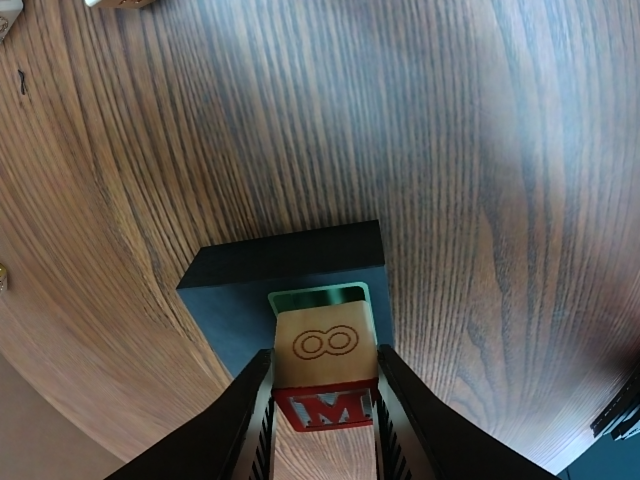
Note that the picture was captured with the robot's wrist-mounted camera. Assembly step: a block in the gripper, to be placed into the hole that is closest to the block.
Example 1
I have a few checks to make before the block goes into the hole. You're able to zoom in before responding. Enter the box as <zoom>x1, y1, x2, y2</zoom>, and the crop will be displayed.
<zoom>190, 230, 430, 470</zoom>
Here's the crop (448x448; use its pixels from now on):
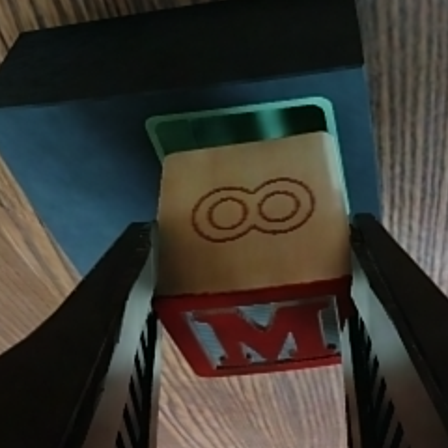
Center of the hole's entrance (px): (252, 172)
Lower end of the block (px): (260, 195)
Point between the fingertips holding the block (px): (252, 251)
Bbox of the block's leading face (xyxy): [160, 126, 345, 249]
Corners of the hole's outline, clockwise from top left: (151, 122), (322, 102), (343, 214), (196, 227)
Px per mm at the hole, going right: 5.0
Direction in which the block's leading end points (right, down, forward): [-0.02, -0.55, 0.84]
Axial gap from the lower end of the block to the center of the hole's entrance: 7.1 mm
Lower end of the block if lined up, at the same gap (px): (250, 200)
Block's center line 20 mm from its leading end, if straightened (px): (253, 284)
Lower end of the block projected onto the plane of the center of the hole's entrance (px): (262, 168)
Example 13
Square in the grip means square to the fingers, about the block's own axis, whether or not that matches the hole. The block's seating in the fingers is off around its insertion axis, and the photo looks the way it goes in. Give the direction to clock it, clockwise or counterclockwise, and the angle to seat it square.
clockwise, 11°
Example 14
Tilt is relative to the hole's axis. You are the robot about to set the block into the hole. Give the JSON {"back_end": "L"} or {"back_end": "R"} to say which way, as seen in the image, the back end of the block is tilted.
{"back_end": "R"}
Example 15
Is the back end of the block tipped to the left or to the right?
right
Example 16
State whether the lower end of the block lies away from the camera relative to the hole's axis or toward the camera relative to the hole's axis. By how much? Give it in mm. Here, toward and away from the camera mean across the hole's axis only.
Toward, 1.6 mm
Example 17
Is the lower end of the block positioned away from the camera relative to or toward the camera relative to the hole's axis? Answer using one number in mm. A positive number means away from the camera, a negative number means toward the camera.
-1.6
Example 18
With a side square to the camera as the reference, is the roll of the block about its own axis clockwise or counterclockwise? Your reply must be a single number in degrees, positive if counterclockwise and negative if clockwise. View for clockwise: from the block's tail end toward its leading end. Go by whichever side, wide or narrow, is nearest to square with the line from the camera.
+8
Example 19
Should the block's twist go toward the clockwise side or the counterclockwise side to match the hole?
counterclockwise
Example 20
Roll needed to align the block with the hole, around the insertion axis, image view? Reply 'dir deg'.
ccw 2
